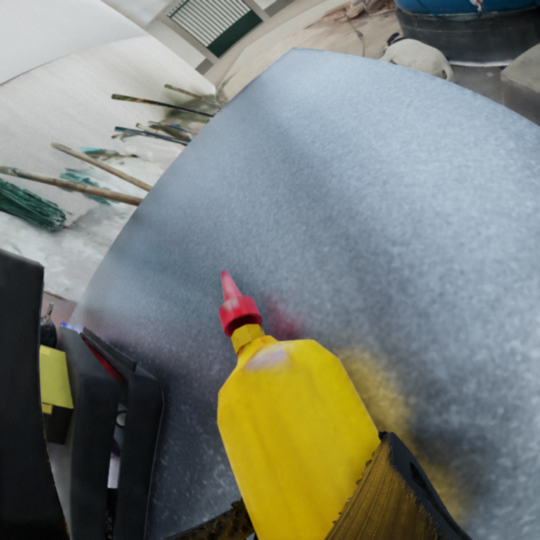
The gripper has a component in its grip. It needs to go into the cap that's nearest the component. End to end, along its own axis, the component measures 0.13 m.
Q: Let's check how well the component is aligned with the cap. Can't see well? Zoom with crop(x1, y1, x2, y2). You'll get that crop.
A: crop(180, 280, 320, 420)
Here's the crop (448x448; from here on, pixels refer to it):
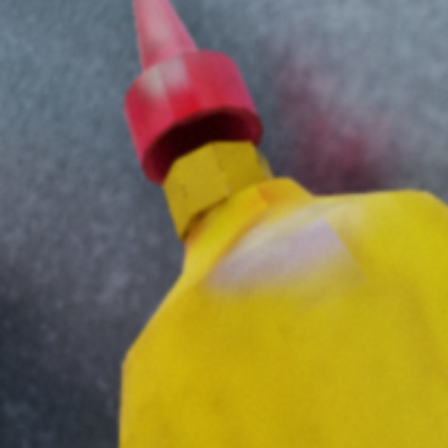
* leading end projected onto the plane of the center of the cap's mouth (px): x=202, y=140
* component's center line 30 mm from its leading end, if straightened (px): x=286, y=359
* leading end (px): x=214, y=172

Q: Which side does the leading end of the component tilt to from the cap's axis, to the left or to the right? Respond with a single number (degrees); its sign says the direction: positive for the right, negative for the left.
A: +1
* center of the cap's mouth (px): x=202, y=148
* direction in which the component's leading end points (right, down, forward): [-0.33, -0.66, 0.68]
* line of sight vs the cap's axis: 58 degrees

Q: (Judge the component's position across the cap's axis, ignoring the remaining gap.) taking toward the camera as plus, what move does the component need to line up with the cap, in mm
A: -2 mm
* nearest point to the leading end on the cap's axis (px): x=214, y=180
